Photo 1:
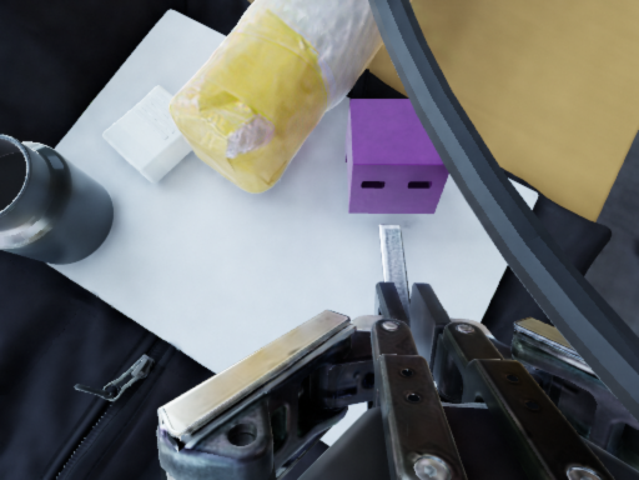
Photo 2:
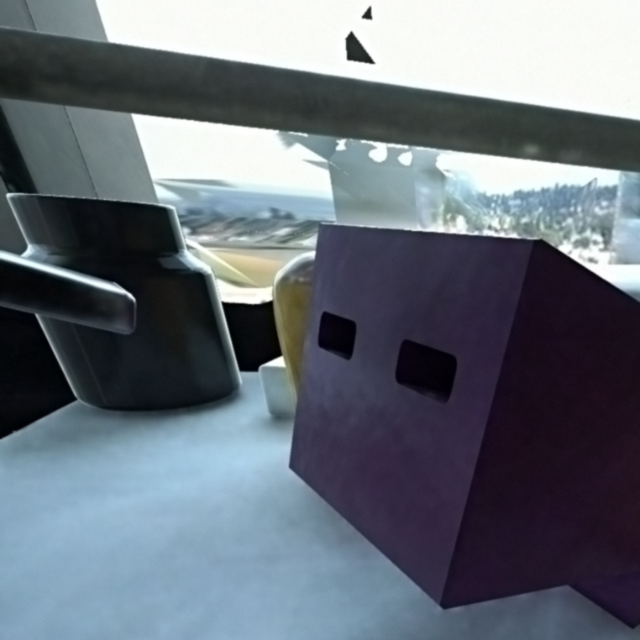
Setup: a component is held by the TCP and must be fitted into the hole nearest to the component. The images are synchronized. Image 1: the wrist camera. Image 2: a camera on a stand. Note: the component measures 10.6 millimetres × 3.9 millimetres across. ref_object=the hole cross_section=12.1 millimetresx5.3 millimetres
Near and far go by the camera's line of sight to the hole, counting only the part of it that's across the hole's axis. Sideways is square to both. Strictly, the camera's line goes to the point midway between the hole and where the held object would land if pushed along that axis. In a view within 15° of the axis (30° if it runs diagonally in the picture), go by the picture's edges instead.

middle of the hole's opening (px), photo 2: (336, 335)
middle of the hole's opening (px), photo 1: (372, 184)
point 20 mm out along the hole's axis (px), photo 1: (375, 216)
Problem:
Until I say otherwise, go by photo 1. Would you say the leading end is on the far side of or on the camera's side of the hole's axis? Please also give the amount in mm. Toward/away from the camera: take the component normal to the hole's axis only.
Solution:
4 mm to the far side
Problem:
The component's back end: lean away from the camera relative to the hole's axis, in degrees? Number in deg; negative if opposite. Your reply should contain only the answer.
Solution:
-1.4
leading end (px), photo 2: (130, 310)
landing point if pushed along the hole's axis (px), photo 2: (354, 363)
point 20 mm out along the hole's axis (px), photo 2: (165, 287)
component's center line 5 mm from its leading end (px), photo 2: (60, 292)
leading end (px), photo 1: (389, 226)
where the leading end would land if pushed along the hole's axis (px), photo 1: (385, 188)
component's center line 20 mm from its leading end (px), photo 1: (393, 261)
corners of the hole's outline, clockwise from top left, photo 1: (361, 181), (385, 181), (384, 188), (360, 188)
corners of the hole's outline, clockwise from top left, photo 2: (321, 310), (357, 322), (351, 362), (316, 346)
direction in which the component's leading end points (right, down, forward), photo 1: [0.01, -0.82, 0.57]
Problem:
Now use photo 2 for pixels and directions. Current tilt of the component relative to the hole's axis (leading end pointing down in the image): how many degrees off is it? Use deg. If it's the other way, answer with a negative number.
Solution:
1.4
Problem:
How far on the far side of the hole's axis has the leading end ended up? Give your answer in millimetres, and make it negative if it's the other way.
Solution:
-7
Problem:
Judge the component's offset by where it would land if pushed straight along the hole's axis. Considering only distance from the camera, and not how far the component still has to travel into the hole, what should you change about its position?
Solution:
Move it farther from the camera
